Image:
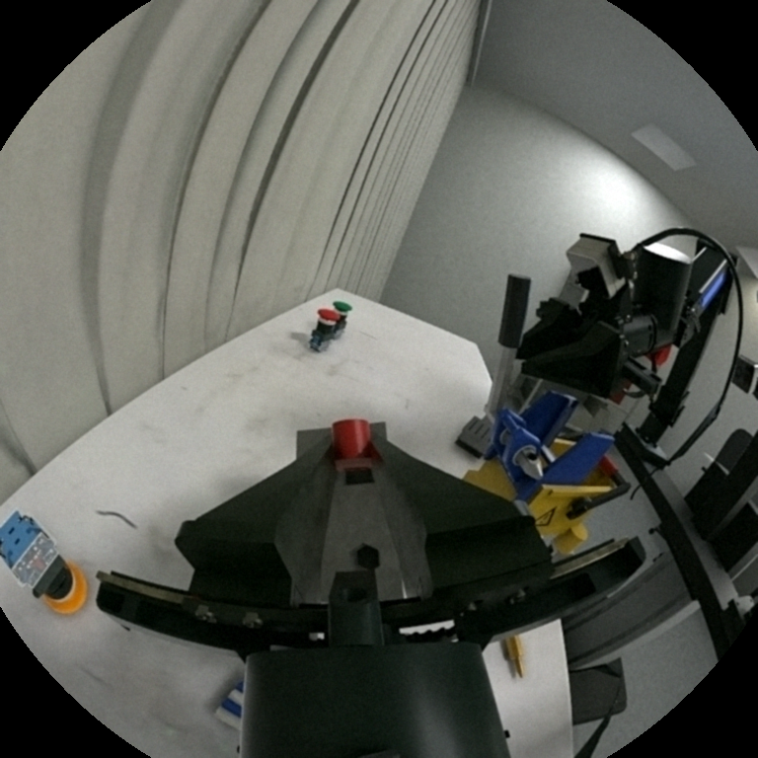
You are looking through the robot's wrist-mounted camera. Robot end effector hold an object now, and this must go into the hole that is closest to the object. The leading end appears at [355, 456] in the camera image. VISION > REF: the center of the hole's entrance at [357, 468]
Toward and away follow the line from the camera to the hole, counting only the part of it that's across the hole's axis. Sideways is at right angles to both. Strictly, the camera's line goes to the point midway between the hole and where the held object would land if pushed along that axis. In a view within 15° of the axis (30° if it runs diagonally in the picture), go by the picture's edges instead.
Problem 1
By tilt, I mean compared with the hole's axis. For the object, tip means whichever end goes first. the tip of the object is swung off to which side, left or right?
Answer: left
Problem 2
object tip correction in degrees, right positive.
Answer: 2
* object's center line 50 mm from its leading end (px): [351, 442]
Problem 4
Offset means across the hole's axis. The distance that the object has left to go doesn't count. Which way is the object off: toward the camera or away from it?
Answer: Away from the camera, 5 mm.
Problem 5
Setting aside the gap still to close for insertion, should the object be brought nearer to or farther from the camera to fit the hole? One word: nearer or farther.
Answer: nearer
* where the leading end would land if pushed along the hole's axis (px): [356, 459]
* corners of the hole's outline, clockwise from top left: [336, 455], [377, 451], [379, 482], [337, 485]
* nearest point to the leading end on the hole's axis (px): [356, 466]
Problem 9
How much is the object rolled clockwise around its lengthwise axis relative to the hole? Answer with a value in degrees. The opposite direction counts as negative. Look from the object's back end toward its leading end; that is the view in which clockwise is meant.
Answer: 0
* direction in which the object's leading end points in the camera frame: [-0.05, 0.37, 0.93]
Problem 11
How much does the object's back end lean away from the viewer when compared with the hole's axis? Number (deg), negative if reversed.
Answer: -12
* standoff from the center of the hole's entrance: 5 mm
